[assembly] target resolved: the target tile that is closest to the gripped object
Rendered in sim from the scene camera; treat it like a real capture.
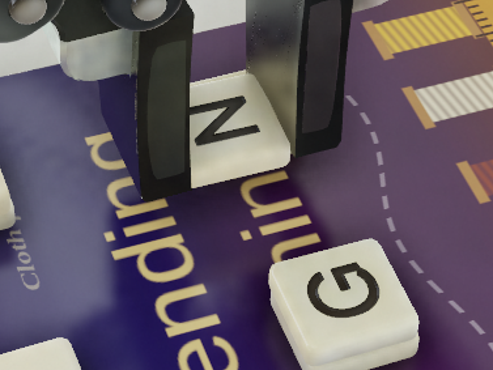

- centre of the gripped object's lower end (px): (219, 138)
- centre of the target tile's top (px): (237, 109)
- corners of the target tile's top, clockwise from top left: (167, 85), (268, 61), (308, 133), (204, 160)
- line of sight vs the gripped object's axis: 43°
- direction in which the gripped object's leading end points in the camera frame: [-0.04, 0.62, 0.78]
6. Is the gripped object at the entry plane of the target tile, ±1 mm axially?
no
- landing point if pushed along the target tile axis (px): (219, 164)
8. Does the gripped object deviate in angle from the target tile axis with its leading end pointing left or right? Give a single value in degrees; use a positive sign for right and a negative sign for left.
0
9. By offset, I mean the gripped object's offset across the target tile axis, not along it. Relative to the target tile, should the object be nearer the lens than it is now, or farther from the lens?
Farther
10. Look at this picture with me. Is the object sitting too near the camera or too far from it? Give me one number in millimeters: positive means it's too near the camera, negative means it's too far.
+13.6 mm
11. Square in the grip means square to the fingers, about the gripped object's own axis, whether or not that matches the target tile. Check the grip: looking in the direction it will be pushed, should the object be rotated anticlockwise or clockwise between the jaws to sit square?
It should be rotated anticlockwise between the jaws.
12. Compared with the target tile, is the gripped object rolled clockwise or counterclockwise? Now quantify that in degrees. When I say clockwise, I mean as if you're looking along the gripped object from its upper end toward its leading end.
clockwise, 1°
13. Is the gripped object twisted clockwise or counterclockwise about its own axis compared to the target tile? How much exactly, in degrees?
clockwise, 1°
